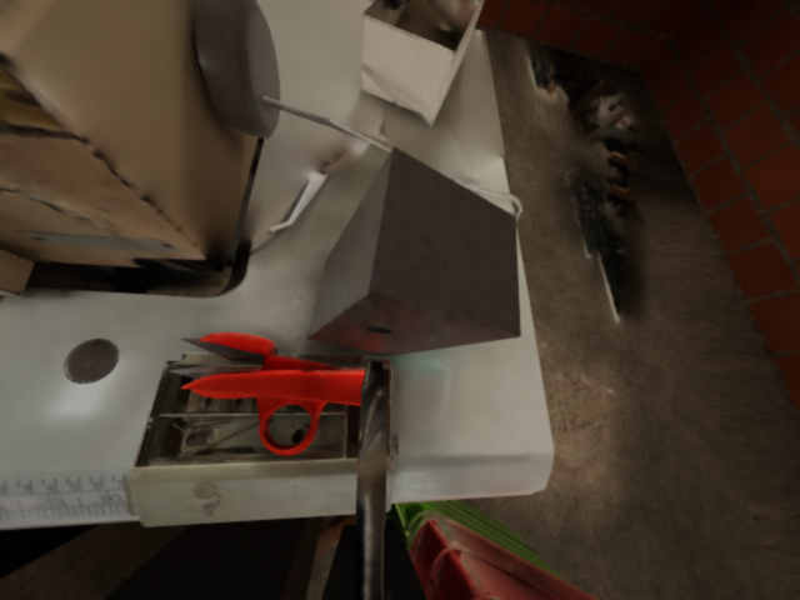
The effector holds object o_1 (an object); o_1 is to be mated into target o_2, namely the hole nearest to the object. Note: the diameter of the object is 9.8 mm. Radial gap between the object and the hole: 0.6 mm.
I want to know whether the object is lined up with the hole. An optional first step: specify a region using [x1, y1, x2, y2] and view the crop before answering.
[240, 300, 430, 490]
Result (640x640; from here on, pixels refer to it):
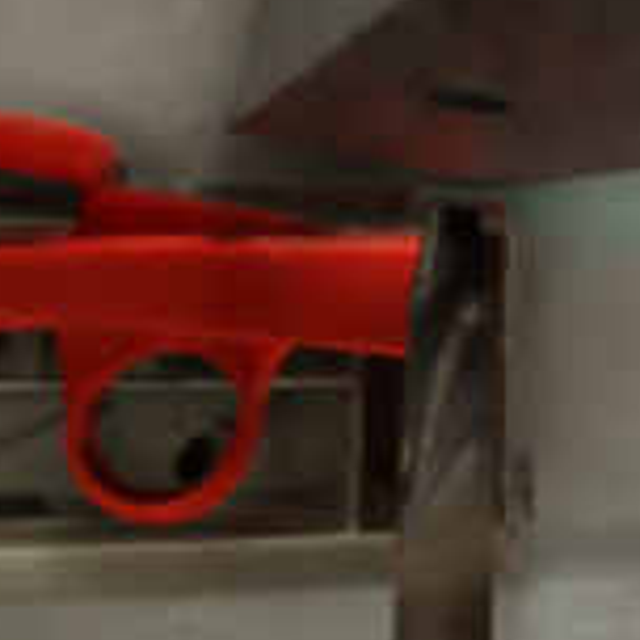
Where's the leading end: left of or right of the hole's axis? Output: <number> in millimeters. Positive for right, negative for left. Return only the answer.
0.2
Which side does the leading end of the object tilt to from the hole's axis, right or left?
Left
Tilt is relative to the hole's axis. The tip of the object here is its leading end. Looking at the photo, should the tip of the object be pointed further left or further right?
It should be pointed further right.
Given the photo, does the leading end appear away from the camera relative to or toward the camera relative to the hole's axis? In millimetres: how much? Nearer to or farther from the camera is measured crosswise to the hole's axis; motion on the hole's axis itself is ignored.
Unclear from this view: probably between 10.0 mm toward and 0.0 mm. A closer look or another angle would help.
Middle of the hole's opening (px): (468, 102)
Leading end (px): (454, 209)
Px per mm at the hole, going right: 8.0
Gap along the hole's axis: 13.2 mm
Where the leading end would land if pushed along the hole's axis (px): (471, 99)
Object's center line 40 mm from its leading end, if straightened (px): (394, 608)
